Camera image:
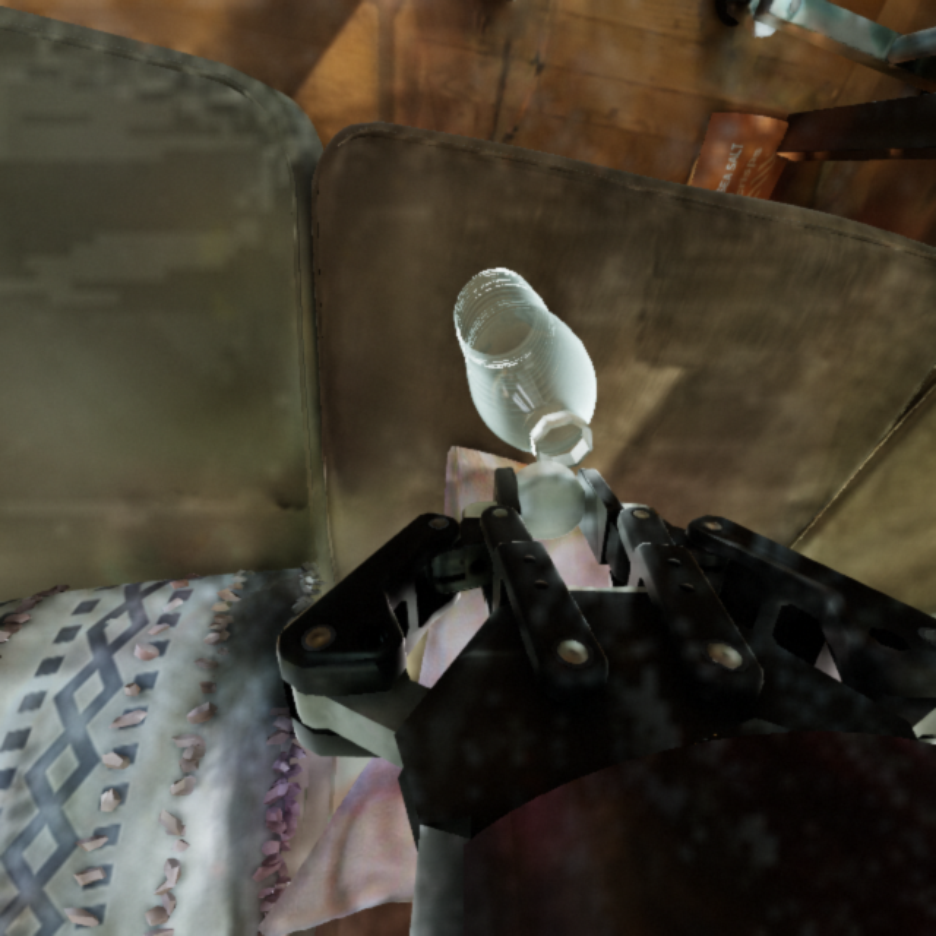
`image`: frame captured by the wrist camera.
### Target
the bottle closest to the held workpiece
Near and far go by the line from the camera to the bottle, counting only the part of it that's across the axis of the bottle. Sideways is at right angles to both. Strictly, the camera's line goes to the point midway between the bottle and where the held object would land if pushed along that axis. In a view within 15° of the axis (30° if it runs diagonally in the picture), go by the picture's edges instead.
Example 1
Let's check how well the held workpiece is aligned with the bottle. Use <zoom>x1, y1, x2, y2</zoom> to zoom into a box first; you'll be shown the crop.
<zoom>440, 400, 600, 560</zoom>
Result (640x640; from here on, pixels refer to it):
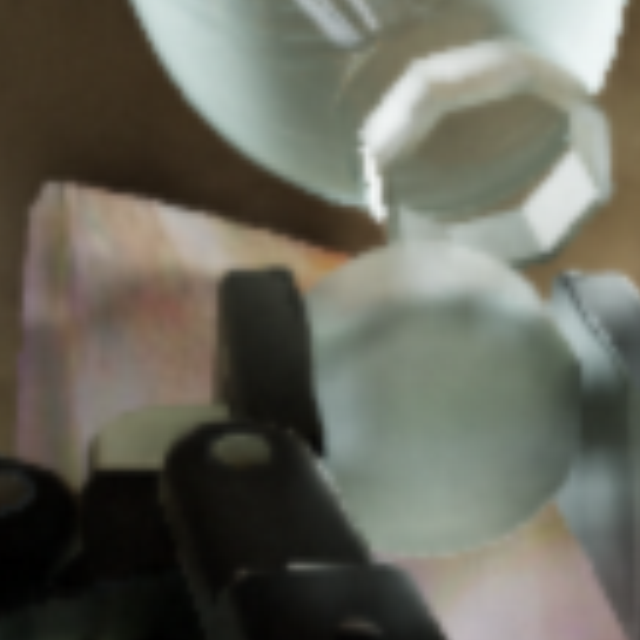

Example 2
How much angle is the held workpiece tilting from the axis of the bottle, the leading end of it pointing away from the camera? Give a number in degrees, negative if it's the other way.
15

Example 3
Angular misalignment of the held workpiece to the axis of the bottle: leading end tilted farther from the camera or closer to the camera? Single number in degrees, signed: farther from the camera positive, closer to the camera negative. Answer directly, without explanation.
15

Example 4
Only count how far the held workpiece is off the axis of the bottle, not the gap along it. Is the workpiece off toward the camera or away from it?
away

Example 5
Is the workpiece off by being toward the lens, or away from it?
Away from the lens, 11.7 mm.

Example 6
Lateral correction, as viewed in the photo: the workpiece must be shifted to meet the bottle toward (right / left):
Right

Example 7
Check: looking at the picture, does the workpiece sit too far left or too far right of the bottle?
Too far left

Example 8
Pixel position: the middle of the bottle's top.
[496, 185]

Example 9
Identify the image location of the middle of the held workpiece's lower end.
[414, 376]

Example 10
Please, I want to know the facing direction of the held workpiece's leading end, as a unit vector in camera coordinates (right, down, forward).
[0.00, -0.38, 0.93]

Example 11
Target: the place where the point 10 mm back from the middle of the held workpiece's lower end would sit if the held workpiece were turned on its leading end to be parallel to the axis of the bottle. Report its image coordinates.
[438, 442]

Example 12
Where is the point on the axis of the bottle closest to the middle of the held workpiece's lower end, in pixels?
[521, 236]

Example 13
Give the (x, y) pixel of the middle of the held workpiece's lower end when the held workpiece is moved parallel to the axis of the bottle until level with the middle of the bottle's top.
[394, 322]

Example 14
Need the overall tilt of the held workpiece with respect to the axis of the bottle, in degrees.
15
